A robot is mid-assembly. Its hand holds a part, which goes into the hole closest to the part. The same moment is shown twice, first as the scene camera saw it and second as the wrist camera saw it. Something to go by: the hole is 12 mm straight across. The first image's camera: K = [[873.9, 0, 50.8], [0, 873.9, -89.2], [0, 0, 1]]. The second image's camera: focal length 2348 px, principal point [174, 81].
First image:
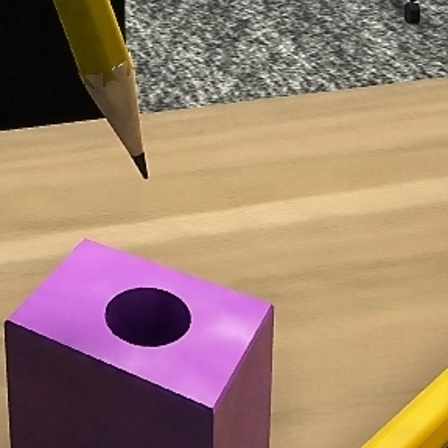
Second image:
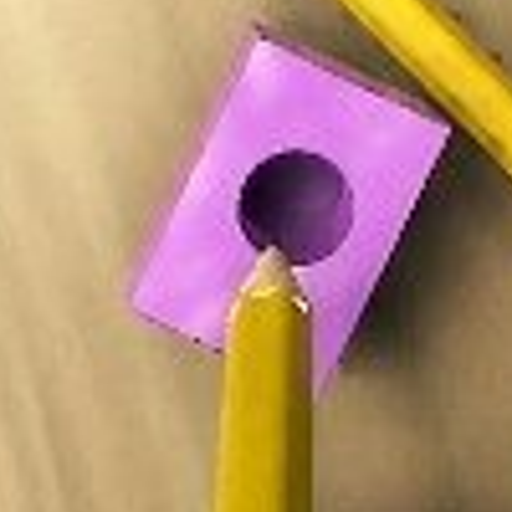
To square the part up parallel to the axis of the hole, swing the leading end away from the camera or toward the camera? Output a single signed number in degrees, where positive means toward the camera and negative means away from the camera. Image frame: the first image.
-3

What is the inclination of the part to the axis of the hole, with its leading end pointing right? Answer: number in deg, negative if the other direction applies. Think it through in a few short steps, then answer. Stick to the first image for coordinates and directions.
Leading end at [146, 178]
20 mm back along its center line: [98, 45]
If it were straight, that would be at [145, 41]
The difference has a component of 47.7 px left
At about 7.57 px/mm, that's 47.7 / 7.57 = 6.3 mm
Its tail end leans asin(6.3 / 20) = 18° that way, so its leading end points right
So: 18

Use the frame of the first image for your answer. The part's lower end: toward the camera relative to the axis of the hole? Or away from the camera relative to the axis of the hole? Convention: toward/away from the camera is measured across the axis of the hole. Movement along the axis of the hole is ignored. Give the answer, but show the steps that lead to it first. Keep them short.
Leading end at [146, 178], hole at [147, 315]
Gap along the axis ≈ 19.7 mm
Pushed straight in, it lands at [147, 302]
Its miss has a component of 13.5 px away from the camera
Scale that way ≈ 4.86 px/mm
Offset = 13.5 / 4.86 = 2.8 mm
So: away
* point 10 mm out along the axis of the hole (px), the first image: [147, 252]
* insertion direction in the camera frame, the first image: [0.03, 0.97, 0.24]
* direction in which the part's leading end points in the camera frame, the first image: [0.34, 0.93, 0.15]
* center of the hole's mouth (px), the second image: [296, 208]
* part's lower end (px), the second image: [274, 237]
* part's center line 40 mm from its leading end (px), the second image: [265, 468]
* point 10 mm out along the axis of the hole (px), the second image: [300, 221]
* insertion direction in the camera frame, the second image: [0.01, -0.08, 1.00]
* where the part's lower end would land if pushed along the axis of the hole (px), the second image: [268, 209]
